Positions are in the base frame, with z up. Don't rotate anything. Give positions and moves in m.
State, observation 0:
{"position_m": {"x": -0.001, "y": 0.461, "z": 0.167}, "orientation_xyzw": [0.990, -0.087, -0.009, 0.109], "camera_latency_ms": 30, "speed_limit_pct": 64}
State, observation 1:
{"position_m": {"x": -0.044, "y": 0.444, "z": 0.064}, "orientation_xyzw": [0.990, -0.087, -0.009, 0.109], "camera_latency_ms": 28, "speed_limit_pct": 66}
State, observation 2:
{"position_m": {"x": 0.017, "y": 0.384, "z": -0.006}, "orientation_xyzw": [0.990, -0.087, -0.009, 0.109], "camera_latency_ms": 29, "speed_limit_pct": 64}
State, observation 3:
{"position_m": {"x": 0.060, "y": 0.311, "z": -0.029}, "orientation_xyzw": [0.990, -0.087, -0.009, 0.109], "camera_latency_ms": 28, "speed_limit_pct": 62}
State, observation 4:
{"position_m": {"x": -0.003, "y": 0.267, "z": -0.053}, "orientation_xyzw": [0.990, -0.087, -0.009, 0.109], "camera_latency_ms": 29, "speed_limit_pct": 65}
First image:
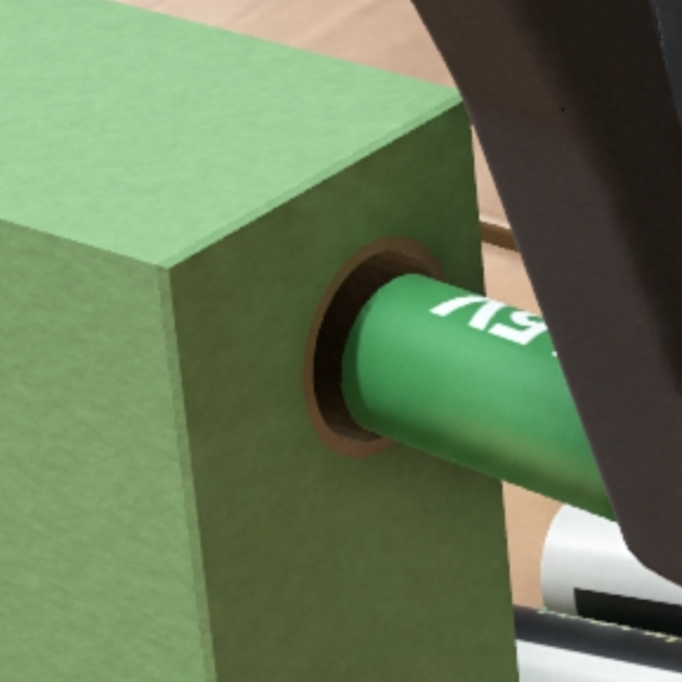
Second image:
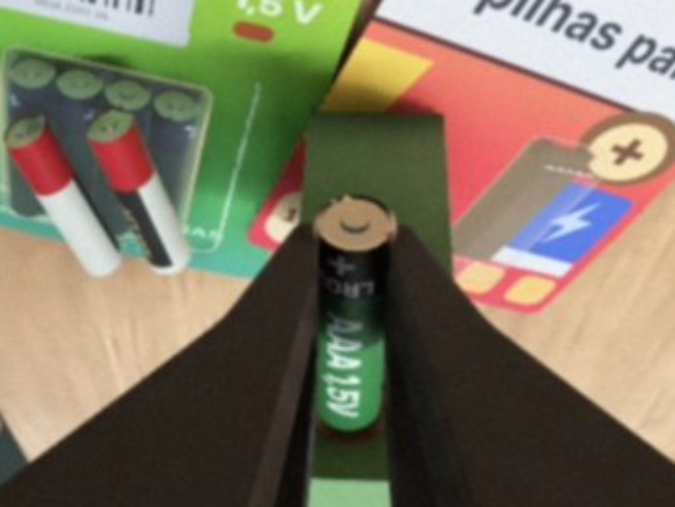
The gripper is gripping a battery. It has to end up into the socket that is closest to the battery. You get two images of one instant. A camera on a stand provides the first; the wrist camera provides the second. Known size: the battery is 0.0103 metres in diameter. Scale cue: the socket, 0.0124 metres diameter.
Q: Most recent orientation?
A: [0.990, -0.087, -0.009, 0.109]
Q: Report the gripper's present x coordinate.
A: -0.003 m
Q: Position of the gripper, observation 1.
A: {"x": -0.044, "y": 0.444, "z": 0.064}
